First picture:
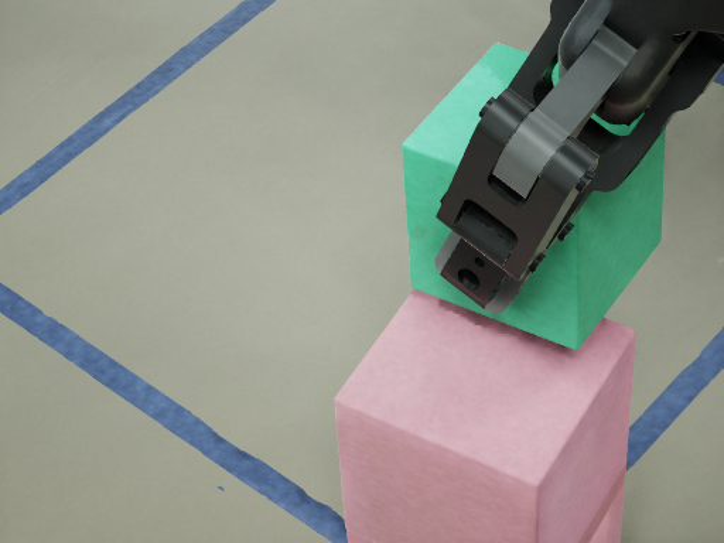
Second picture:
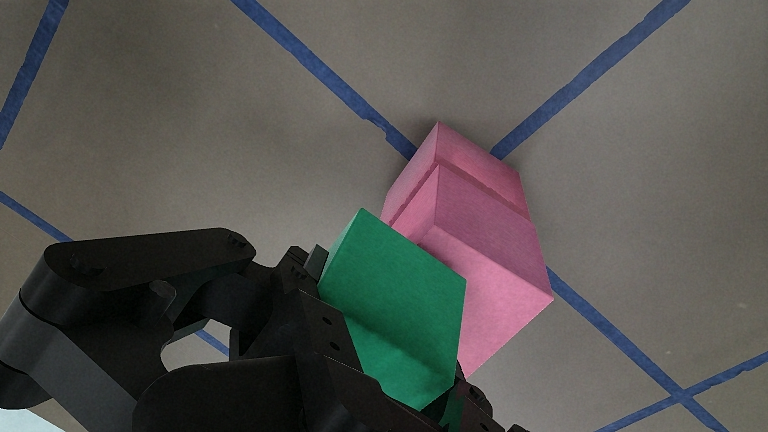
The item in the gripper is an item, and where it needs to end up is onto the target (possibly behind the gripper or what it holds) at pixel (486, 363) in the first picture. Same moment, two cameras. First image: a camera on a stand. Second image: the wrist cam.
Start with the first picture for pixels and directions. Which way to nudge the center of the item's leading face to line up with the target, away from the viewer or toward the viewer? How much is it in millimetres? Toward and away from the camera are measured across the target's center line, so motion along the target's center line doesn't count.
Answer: Toward, 29.7 mm
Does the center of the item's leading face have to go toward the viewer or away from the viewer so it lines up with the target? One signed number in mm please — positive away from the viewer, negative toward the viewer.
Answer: -29.7
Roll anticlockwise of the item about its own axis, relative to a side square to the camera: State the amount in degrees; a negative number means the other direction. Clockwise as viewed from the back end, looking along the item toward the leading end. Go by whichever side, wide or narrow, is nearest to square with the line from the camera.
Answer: -29
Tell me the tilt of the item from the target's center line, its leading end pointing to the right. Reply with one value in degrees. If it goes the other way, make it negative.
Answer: 2
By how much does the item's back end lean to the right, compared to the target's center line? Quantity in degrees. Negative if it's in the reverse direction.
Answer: -2
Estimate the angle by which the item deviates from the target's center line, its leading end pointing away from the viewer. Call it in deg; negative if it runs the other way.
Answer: -5
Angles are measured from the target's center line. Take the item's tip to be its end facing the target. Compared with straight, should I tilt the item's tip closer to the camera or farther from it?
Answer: Farther from the camera.
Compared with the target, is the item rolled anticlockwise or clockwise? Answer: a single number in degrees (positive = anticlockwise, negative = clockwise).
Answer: -2
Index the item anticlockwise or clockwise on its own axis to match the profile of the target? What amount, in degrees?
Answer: Anticlockwise, 2°
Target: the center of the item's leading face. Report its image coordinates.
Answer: [536, 264]
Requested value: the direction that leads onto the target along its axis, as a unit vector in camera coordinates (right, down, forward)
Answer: [0.04, 0.67, 0.74]
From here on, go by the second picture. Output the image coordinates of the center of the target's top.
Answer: [450, 310]
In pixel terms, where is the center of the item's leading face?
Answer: [379, 283]
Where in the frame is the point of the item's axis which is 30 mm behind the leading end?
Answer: [358, 337]
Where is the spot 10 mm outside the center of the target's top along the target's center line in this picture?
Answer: [450, 327]
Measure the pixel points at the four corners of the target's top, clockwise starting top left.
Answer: [433, 224], [556, 299], [464, 381], [355, 320]
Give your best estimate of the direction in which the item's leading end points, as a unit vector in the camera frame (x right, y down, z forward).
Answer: [0.22, -0.50, 0.84]
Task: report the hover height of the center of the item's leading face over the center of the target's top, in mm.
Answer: 5.4 mm
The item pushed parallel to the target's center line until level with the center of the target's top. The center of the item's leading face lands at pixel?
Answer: [381, 274]
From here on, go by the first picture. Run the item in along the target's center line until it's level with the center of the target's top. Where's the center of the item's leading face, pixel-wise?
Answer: [536, 278]
